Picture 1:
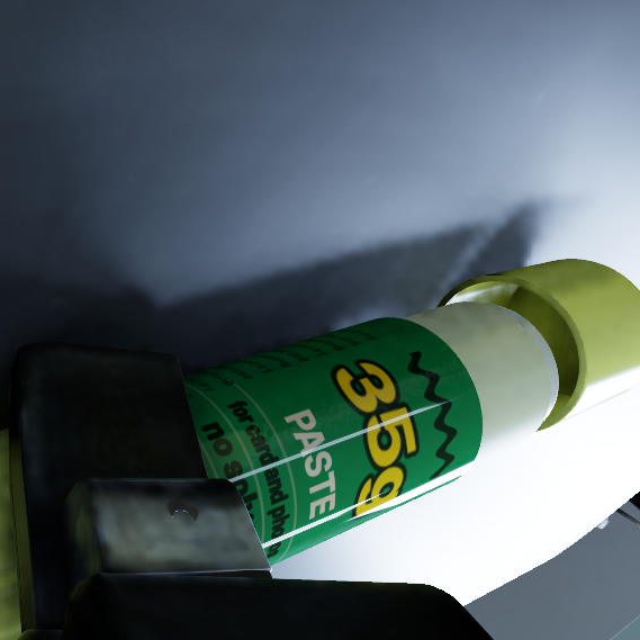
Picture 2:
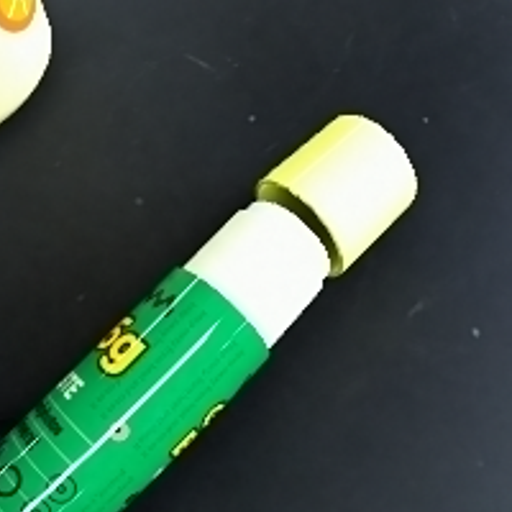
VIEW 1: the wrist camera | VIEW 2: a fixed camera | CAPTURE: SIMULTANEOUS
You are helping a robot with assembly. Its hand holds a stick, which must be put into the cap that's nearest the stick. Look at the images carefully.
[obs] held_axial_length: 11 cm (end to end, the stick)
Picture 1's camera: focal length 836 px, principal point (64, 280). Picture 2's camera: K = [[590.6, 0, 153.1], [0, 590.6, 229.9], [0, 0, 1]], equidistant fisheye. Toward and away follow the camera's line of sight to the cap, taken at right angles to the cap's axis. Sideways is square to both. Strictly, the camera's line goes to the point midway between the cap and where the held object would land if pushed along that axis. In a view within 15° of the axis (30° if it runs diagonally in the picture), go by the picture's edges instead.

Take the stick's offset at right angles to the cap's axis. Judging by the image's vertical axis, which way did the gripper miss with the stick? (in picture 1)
Down
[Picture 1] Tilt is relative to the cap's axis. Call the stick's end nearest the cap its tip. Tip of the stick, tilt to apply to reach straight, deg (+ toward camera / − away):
-6°
